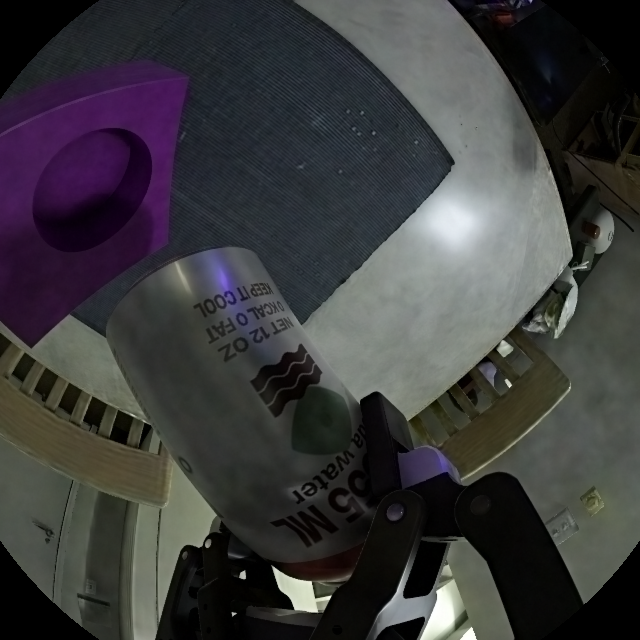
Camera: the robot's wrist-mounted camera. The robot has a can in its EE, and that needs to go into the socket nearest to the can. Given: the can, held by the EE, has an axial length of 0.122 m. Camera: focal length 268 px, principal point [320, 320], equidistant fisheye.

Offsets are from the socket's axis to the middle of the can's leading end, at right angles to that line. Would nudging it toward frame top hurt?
Yes
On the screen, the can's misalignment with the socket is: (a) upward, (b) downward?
(a) upward
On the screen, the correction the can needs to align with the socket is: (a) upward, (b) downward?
(b) downward
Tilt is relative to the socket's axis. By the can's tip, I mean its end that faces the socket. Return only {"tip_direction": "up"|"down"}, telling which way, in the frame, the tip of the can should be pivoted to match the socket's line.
{"tip_direction": "down"}
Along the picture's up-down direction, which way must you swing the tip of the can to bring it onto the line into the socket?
Downward
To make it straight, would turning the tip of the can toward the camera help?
Yes
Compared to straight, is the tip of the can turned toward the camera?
No
